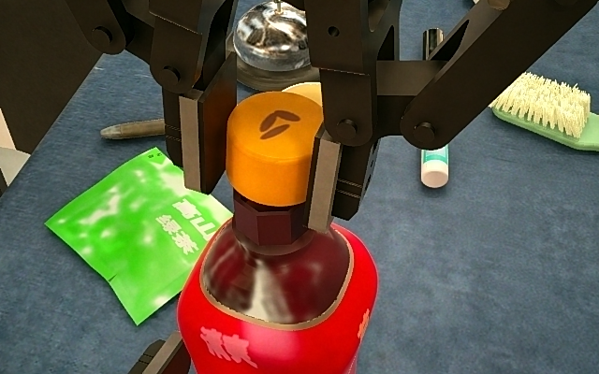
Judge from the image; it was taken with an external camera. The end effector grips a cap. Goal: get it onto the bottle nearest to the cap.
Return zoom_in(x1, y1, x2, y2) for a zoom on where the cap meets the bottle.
zoom_in(190, 90, 340, 240)
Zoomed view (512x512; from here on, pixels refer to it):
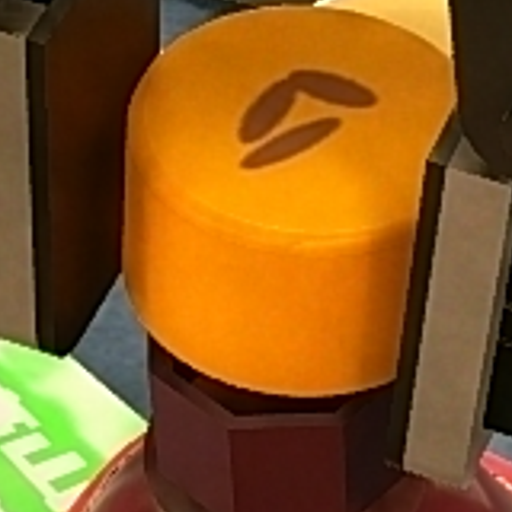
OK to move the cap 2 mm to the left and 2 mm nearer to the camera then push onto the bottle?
No. Swing the cap's rear end 5 deg to the left and 2 deg nearer to the camera, pivoting on its lower end. Then make that move, and slide it straight on.
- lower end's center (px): [299, 269]
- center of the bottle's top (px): [283, 323]
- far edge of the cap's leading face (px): [292, 149]
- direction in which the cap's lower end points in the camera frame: [-0.07, 0.69, 0.72]
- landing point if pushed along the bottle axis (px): [301, 304]
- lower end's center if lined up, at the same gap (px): [281, 288]
